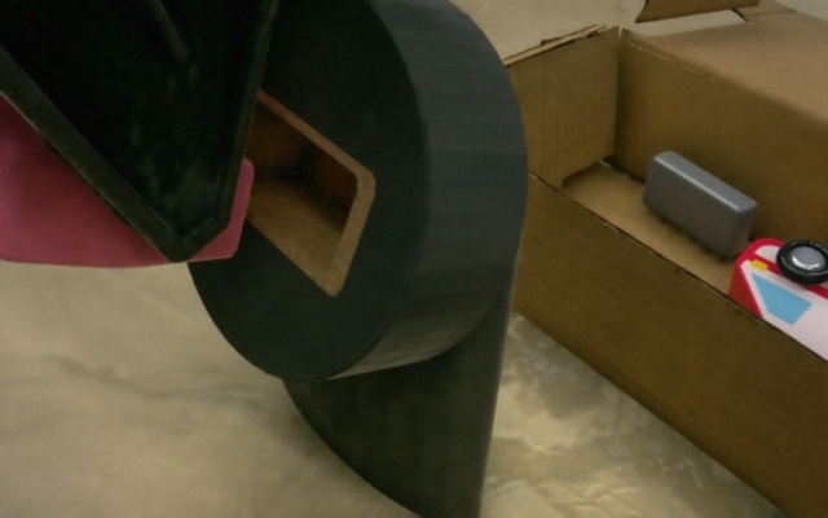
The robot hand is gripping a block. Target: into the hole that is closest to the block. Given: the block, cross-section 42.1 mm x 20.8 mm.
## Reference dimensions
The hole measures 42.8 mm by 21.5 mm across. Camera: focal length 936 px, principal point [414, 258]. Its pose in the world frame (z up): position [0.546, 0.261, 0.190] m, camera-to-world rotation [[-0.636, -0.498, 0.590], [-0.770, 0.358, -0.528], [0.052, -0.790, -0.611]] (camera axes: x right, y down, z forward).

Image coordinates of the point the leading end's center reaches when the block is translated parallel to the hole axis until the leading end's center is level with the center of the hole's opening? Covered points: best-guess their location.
[238, 167]

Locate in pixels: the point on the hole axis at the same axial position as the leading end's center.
[235, 177]

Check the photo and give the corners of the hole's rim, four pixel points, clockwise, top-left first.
[238, 84], [361, 178], [326, 279], [213, 176]

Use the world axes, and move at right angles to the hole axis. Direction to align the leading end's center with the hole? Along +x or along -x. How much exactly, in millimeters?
-x, 14 mm

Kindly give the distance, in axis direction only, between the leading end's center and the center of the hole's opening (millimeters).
11 mm

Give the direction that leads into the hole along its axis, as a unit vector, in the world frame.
[0.00, -0.94, -0.35]

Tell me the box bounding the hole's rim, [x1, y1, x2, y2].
[213, 84, 361, 279]

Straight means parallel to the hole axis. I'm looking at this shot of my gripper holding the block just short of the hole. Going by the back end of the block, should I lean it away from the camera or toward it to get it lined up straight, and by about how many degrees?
Toward the camera, 2°

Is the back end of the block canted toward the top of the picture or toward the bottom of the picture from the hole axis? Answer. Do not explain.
down

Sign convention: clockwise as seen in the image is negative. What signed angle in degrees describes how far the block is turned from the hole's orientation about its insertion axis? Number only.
2

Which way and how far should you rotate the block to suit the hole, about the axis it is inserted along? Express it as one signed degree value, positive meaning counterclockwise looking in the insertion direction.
-2°

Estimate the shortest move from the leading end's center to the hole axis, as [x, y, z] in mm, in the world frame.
[-13.8, -1.6, 4.2]

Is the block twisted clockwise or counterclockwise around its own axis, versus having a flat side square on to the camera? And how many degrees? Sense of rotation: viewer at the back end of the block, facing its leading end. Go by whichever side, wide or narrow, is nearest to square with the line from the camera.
clockwise, 26 deg

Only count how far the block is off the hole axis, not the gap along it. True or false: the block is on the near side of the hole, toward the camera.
False

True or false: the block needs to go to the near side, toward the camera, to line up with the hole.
True

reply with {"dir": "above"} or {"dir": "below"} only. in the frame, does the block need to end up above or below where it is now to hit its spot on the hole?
{"dir": "below"}

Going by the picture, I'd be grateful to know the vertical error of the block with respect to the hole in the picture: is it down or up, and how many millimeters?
Up, 2 mm

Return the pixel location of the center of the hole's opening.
[280, 177]

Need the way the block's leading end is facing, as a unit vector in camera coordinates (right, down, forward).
[0.72, -0.09, 0.68]

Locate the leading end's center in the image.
[194, 166]
